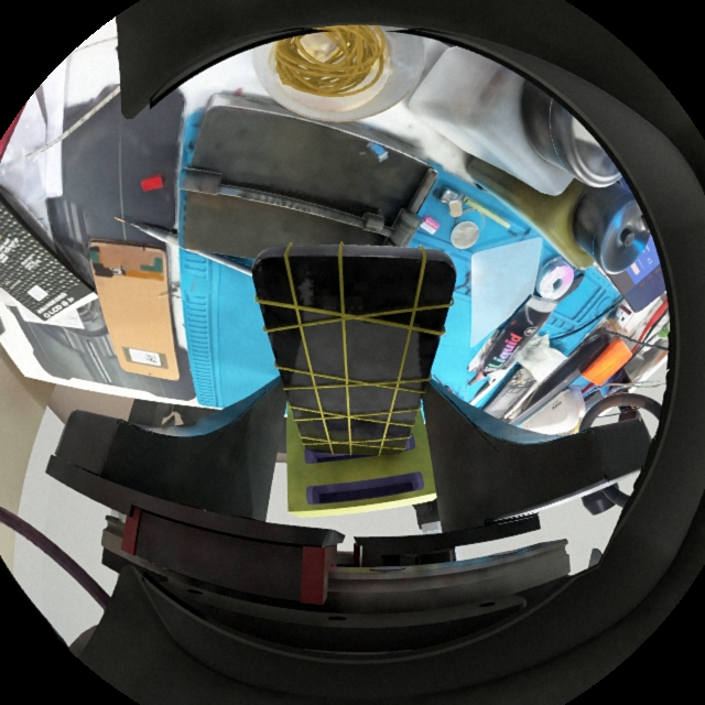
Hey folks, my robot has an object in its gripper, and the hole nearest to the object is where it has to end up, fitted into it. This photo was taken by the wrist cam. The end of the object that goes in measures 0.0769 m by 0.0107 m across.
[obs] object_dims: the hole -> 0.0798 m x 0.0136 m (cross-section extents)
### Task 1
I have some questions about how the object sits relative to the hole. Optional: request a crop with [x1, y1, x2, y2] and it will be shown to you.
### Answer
[160, 190, 530, 560]
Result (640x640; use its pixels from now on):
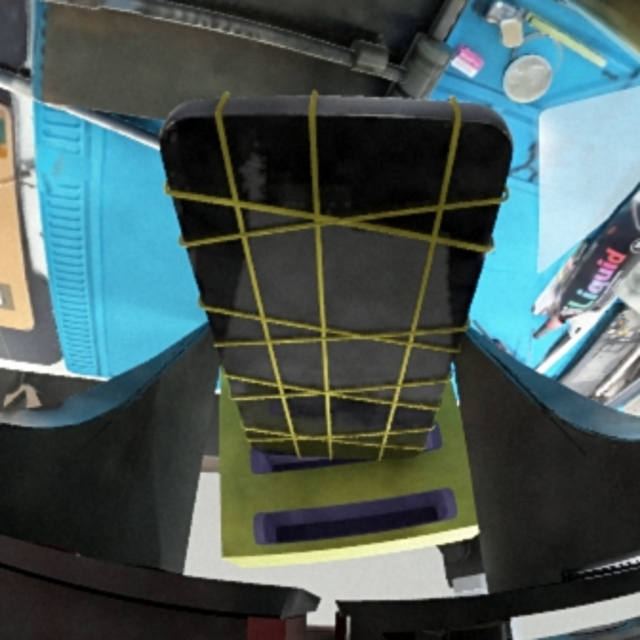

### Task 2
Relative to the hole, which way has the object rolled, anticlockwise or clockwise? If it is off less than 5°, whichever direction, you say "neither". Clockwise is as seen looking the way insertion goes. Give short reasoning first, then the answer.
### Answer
Across its leading end, its midline runs from (267, 447) to (406, 452)
Matched to the hole, that would run from (267, 456) to (404, 443)
So it's rolled about 9° clockwise
Answer: clockwise

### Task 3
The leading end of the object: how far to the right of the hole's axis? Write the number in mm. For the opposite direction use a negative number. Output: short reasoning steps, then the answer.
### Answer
Leading end at (336, 451), hole at (345, 449)
Gap along the axis ≈ 2.7 mm
Pushed straight in, it lands at (337, 453)
Its miss has a component of 9.1 px to the left
Scale that way ≈ 2.2 px/mm
Offset = 9.1 / 2.2 = 4.1 mm
Answer: -4.1

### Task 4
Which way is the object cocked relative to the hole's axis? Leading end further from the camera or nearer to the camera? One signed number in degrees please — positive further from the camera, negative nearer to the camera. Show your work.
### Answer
Leading end at (336, 451)
50 mm back along its center line: (336, 397)
If it were straight, that would be at (325, 404)
The difference has a component of 5.2 px further from the camera
At about 2.46 px/mm, that's 5.2 / 2.46 = 2.1 mm
Its back end leans asin(2.1 / 50) = 2° that way, so its leading end points nearer to the camera
Answer: -2

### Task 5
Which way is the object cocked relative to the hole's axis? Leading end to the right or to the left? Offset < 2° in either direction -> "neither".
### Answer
left

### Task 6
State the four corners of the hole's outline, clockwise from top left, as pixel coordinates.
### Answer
(259, 445), (428, 422), (434, 449), (260, 472)

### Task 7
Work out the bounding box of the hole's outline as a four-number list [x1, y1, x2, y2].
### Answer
[259, 422, 434, 472]

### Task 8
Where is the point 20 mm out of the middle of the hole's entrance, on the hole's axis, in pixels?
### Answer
(342, 433)

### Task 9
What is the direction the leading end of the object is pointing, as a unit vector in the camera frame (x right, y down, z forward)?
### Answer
[0.01, 0.68, 0.73]

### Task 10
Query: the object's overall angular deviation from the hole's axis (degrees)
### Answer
5°
